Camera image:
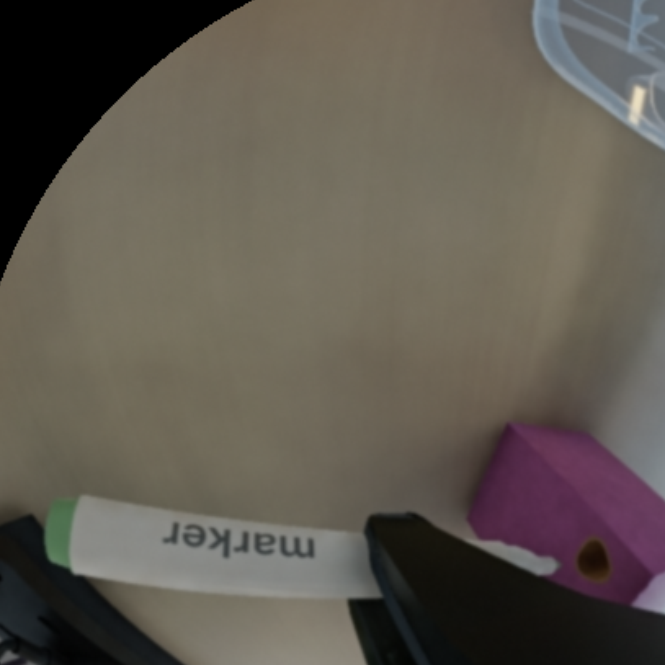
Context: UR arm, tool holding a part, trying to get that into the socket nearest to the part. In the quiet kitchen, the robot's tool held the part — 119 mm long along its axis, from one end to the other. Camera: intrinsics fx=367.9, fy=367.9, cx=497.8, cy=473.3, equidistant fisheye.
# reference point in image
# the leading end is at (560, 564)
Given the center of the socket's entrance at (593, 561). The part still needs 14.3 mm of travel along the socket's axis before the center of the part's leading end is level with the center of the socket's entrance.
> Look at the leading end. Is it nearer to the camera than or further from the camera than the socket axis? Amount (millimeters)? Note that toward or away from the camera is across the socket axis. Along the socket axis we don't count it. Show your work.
Leading end at (560, 564), socket at (593, 561)
Gap along the axis ≈ 14.3 mm
Pushed straight in, it lands at (590, 557)
Its miss has a component of 1.7 px further from the camera
Scale that way ≈ 2.37 px/mm
Offset = 1.7 / 2.37 = 0.7 mm
Answer: further, 0.7 mm

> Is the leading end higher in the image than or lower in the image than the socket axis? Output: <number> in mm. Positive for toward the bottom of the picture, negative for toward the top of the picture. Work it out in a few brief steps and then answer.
Leading end at (560, 564), socket at (593, 561)
Gap along the axis ≈ 14.3 mm
Pushed straight in, it lands at (590, 557)
Its miss has a component of 3.8 px toward the top of the picture
Scale that way ≈ 3.08 px/mm
Offset = 3.8 / 3.08 = 1.2 mm
Answer: -1.2

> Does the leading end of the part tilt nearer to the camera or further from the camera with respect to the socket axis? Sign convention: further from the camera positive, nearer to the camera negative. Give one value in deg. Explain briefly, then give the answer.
If it were straight, the part would be seen about 45° from end-on
It's seen about 38° from end-on
Its back end leans 45 - 38 = 7° nearer to the camera, so its leading end points further from the camera
Answer: 7

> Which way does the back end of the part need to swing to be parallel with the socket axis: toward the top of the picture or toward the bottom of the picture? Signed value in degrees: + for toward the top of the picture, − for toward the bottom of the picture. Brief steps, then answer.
Leading end at (560, 564)
50 mm back along its center line: (407, 568)
If it were straight, that would be at (397, 593)
The difference has a component of 22.6 px toward the top of the picture
At about 4.69 px/mm, that's 22.6 / 4.69 = 4.8 mm
Its back end leans asin(4.8 / 50) = 6° that way, so its leading end points toward the bottom of the picture
Answer: -6
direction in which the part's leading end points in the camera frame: [0.73, 0.15, 0.66]
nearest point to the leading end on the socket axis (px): (562, 568)
